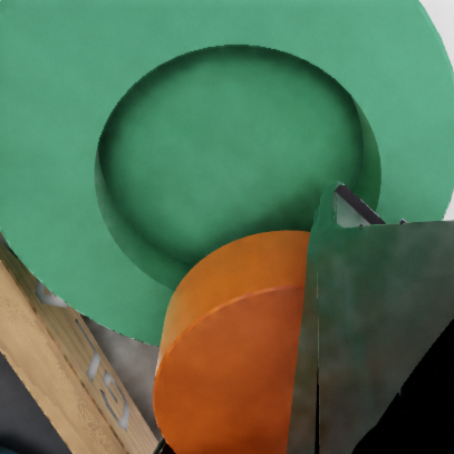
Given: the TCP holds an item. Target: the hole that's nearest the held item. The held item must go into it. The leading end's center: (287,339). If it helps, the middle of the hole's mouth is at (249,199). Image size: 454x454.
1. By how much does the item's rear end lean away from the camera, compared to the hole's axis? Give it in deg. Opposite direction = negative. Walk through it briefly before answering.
If it were straight, the item would be seen about 47° from end-on
It's seen about 36° from end-on
Its rear end leans 47 - 36 = 11° towards the camera, so its leading end points away from the camera
Answer: -11
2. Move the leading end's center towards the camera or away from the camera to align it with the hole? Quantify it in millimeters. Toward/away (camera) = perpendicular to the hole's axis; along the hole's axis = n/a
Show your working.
Leading end at (287,339), hole at (249,199)
Gap along the axis ≈ 8.9 mm
Pushed straight in, it lands at (277,301)
Its miss has a component of 104.5 px away from the camera
Scale that way ≈ 5.42 px/mm
Offset = 104.5 / 5.42 = 19.3 mm
Answer: Towards, 19.3 mm
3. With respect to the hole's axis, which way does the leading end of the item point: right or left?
Right
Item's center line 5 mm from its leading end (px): (290,359)
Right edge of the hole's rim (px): (381,170)
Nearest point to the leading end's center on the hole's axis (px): (259,237)
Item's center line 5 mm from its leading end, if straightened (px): (294,362)
